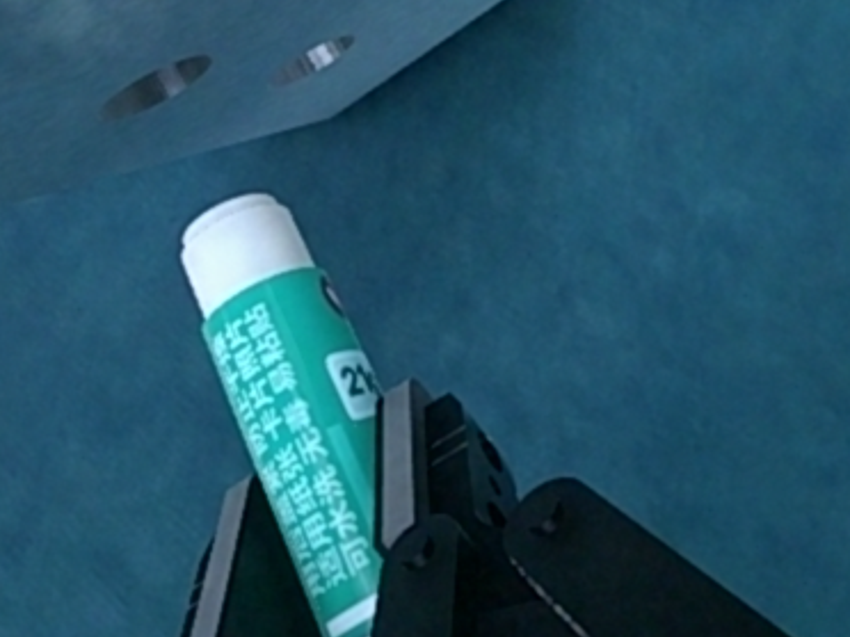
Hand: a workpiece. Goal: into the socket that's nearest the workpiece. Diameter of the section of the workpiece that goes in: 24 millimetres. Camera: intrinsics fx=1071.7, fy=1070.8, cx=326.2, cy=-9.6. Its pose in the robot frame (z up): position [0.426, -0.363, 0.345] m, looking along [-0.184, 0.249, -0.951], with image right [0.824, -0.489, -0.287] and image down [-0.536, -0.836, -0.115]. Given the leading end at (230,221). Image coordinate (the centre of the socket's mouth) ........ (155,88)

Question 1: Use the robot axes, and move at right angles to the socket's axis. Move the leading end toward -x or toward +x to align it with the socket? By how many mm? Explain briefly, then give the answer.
Move to the right ≈ -0.8 mm, along [0.93, 0.00, -0.37]
Move away from the viewer ≈ 2.0 mm, along [-0.37, 0.00, -0.93]
x: -0.8 × 0.93 + 2.0 × -0.37 = -1.5 mm
Answer: -x, 1.5 mm
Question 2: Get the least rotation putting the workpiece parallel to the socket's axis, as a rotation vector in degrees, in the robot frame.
[17, 0, -2]
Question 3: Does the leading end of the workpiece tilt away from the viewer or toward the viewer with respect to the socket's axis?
Away
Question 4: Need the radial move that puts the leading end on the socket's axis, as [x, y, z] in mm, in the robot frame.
[-1.5, 0.0, -1.6]
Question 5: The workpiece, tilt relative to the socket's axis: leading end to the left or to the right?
Right
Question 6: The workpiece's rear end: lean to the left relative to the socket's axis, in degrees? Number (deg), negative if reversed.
4
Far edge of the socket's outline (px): (162,101)
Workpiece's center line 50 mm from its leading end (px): (343,483)
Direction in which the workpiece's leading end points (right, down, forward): [-0.42, -0.75, 0.52]
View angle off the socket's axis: 76°
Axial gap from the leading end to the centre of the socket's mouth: 30.0 mm
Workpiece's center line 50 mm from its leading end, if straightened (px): (362,474)
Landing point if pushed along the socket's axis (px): (158,84)
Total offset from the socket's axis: 2.2 mm
